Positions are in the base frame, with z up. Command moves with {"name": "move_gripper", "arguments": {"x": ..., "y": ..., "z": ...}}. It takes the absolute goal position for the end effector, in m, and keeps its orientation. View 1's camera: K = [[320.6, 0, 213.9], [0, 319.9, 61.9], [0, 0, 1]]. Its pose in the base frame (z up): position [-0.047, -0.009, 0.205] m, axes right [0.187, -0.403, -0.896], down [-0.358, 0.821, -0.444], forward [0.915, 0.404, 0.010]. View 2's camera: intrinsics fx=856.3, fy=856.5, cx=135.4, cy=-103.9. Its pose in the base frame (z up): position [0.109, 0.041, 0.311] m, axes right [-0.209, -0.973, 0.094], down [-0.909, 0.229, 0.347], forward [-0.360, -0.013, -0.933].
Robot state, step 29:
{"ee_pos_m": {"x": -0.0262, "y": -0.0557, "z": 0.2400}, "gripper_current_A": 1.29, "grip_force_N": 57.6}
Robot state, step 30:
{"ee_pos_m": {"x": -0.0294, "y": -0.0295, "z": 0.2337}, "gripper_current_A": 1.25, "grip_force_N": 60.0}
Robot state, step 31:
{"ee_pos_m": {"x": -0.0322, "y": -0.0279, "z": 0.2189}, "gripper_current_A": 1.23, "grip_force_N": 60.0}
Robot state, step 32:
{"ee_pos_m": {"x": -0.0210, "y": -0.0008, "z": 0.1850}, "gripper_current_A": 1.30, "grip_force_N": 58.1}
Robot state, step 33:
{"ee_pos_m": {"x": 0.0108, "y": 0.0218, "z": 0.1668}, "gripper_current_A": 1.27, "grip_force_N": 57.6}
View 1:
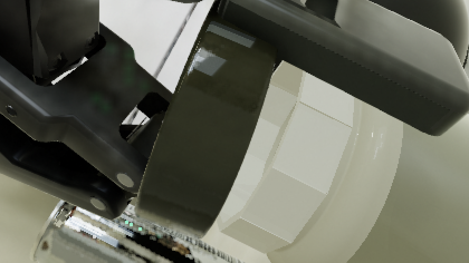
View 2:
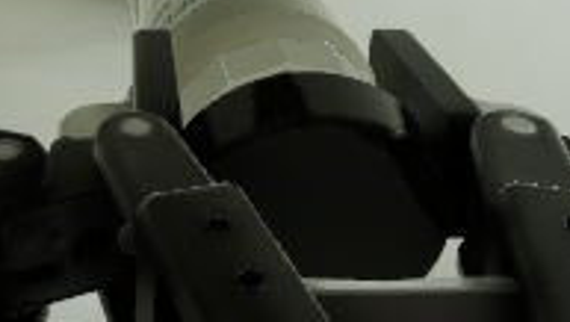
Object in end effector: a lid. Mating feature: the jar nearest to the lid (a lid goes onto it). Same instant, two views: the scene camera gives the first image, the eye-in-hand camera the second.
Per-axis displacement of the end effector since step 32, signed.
{"x": 0.0318, "y": 0.0226, "z": -0.0182}
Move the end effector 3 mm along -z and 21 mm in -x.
{"name": "move_gripper", "arguments": {"x": -0.0102, "y": 0.0218, "z": 0.1638}}
